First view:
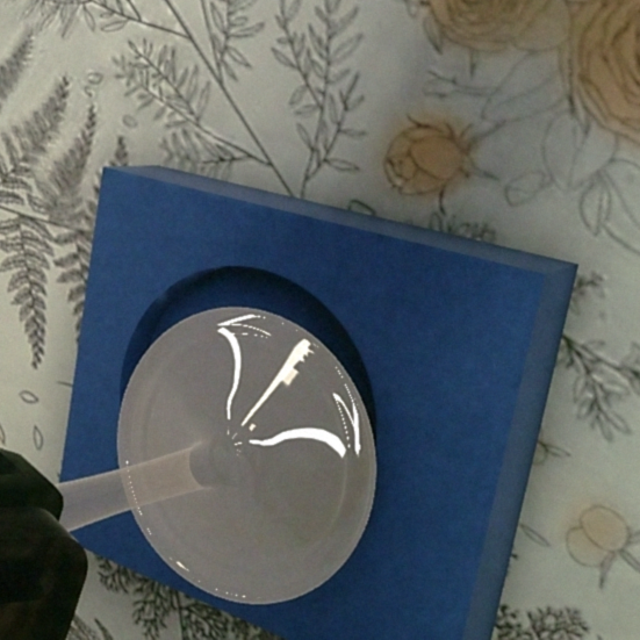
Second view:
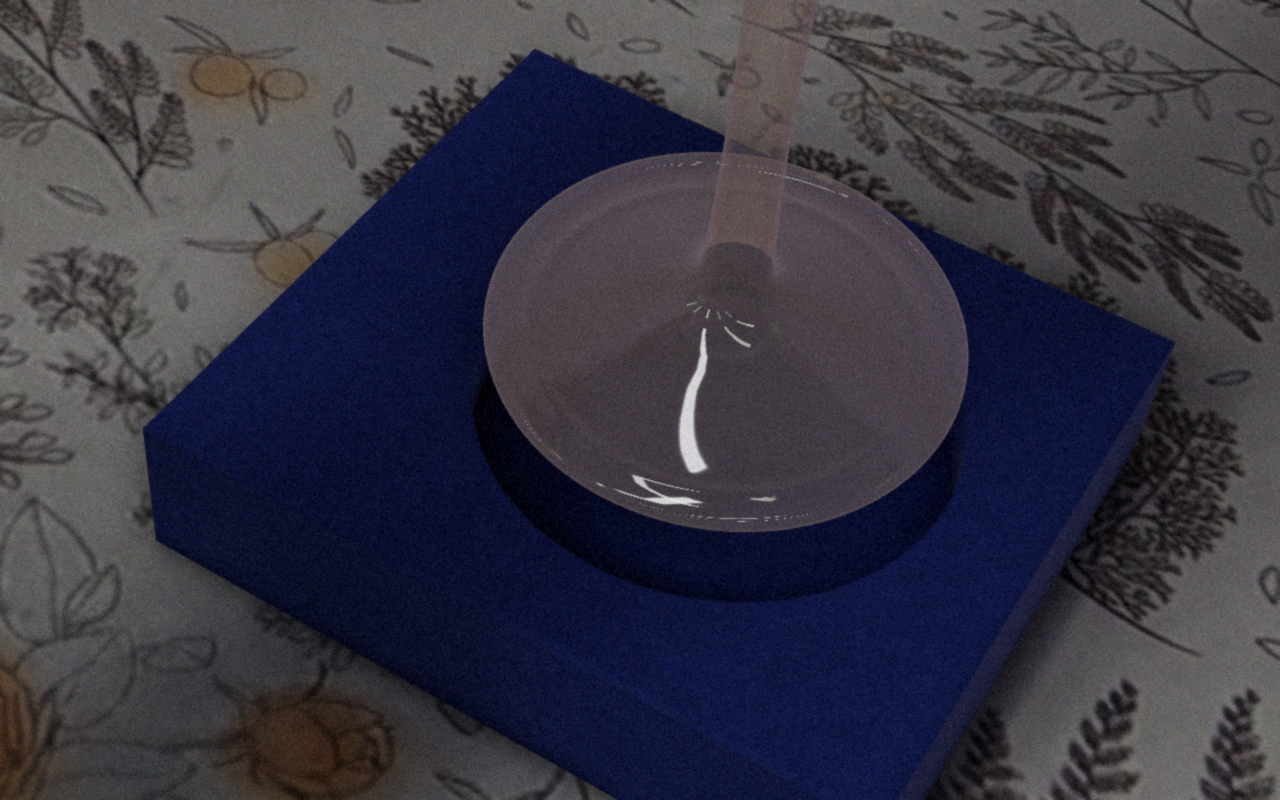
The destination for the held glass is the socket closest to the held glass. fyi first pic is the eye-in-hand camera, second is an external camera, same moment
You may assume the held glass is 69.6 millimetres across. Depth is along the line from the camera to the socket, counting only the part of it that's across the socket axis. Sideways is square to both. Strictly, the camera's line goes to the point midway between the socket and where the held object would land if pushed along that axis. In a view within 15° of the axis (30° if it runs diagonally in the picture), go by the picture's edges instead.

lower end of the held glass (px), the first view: (241, 454)
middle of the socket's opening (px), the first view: (239, 413)
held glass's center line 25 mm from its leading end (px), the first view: (183, 471)
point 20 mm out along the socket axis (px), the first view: (194, 429)
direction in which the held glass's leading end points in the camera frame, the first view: [0.55, -0.05, 0.83]
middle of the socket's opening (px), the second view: (720, 401)
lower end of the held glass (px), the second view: (725, 337)
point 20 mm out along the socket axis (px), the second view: (737, 303)
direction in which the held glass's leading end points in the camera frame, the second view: [-0.07, 0.62, 0.78]
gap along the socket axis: 3.5 mm
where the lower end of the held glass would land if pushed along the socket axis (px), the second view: (723, 353)
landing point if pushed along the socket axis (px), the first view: (249, 451)
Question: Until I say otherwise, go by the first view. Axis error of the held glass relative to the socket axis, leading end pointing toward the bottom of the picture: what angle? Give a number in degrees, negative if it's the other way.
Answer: +3
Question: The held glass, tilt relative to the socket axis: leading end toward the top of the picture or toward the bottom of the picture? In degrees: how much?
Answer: down, 3°
